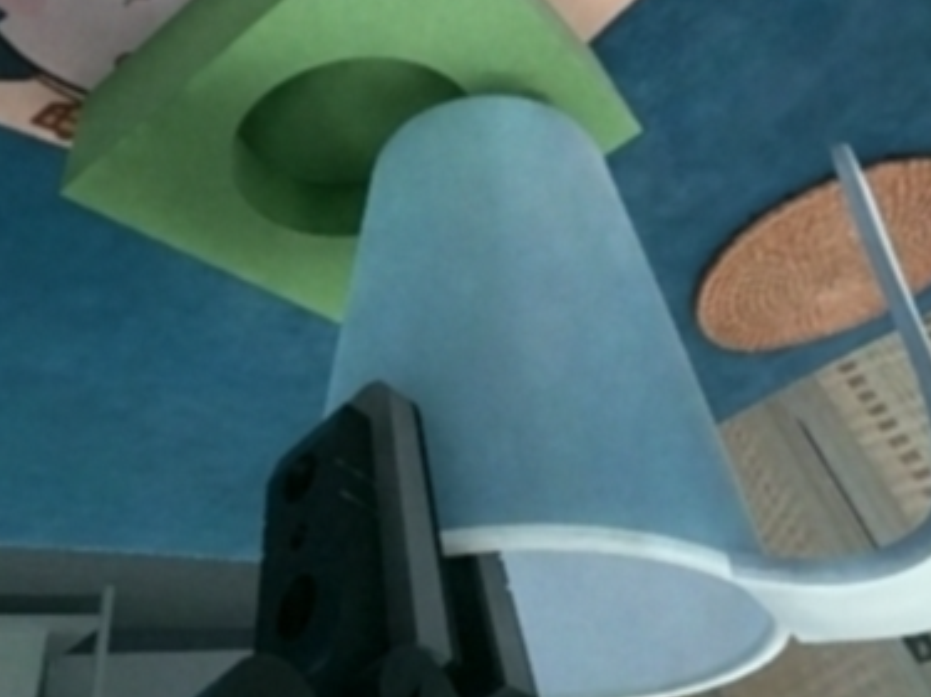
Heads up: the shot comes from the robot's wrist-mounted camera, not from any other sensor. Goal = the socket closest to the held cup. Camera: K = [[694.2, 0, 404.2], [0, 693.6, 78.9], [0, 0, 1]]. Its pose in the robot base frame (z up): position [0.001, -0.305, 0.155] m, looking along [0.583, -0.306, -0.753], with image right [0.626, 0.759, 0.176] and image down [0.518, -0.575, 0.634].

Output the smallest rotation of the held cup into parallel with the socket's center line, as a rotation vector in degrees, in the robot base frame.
[-7, 11, 0]

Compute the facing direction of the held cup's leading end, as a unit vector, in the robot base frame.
[0.18, 0.11, -0.98]

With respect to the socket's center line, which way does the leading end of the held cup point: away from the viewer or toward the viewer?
away

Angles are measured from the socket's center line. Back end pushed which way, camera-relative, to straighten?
Away from the camera.

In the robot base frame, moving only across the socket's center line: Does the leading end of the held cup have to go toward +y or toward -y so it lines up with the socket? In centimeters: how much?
2.12 cm -y

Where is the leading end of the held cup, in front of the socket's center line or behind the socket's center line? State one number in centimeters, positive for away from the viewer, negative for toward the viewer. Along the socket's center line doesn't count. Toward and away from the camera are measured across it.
1.43

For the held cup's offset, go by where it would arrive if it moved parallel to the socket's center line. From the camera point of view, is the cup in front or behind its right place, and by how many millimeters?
Behind, 14.3 mm

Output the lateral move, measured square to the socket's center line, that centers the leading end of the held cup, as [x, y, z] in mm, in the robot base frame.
[-27.6, -21.2, 0.0]

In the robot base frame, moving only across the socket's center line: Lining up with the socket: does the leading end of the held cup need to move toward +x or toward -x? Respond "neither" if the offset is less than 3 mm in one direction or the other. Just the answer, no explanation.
-x

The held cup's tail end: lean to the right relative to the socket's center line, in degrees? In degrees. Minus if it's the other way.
-11

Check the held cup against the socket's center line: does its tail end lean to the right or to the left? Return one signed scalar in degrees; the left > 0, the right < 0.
11

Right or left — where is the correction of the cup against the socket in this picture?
Left

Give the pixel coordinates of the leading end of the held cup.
[486, 179]

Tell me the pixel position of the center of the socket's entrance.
[359, 156]

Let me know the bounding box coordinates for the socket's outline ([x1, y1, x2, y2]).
[229, 56, 482, 236]

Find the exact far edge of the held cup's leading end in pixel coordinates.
[499, 251]

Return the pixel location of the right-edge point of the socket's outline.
[481, 123]

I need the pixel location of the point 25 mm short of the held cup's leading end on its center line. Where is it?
[493, 251]

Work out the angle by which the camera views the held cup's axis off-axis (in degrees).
45

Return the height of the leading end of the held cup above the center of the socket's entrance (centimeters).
0.71

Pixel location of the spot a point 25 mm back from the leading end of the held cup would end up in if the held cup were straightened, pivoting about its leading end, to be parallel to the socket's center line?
[513, 254]
